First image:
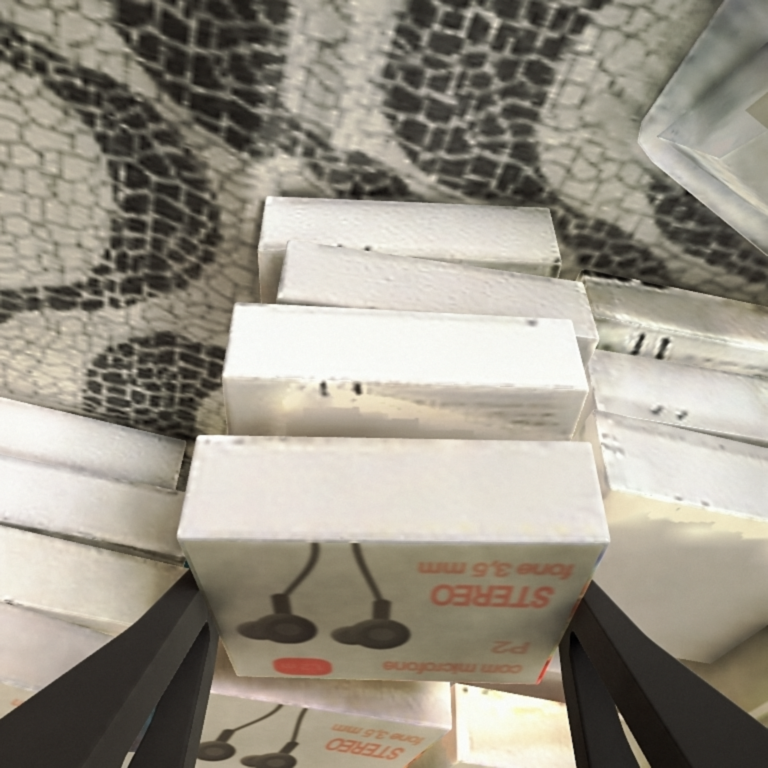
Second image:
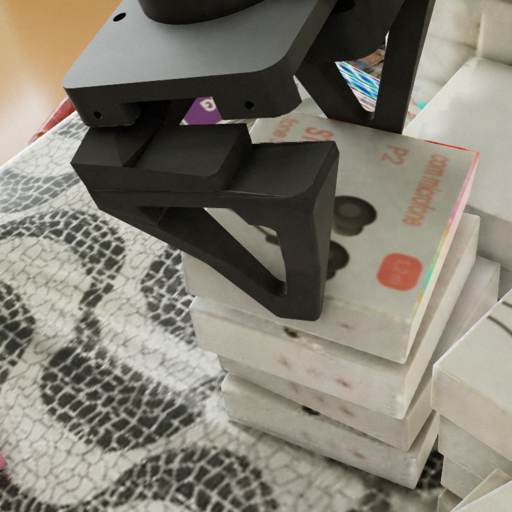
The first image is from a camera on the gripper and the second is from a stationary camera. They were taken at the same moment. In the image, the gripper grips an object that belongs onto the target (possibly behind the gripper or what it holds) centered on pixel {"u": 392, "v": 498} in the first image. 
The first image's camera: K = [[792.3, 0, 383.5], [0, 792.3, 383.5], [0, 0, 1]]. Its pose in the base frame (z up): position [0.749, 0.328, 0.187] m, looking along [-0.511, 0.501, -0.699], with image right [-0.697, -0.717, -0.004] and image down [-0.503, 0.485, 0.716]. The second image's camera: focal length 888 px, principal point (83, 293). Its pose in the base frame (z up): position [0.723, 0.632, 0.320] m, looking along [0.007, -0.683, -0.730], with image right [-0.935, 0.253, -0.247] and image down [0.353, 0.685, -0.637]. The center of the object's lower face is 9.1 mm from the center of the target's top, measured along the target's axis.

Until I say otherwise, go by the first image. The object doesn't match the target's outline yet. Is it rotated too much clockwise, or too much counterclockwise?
It's rotated too much counterclockwise.
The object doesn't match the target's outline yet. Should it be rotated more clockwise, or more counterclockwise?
It should be rotated more clockwise.
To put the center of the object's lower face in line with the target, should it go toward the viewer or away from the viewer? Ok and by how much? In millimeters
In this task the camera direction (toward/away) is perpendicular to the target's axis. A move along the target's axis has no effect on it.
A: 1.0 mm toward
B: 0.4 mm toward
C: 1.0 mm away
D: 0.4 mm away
C
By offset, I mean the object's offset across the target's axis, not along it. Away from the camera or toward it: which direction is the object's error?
Toward the camera.
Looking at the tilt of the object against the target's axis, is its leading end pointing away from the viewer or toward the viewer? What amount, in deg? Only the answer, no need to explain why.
Toward, 6°
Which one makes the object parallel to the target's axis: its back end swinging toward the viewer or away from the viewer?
Toward
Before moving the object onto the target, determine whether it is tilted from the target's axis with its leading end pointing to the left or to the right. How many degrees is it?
Right, 1°
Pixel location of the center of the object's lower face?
(390, 528)
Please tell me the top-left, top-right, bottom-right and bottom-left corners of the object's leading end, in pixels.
(194, 429), (591, 438), (532, 600), (246, 593)
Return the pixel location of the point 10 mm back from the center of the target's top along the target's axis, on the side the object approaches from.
(393, 534)
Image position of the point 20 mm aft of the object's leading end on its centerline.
(388, 614)
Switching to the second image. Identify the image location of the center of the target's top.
(332, 261)
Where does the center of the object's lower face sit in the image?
(328, 245)
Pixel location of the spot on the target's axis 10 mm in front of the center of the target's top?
(331, 242)
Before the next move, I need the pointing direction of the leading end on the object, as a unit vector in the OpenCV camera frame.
[0.17, 0.60, 0.78]
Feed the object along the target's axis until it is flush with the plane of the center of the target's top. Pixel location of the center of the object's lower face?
(329, 262)
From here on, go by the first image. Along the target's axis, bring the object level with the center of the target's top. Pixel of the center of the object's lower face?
(390, 496)
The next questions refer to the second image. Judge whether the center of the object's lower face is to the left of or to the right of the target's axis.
Left
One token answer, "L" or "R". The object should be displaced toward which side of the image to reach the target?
R
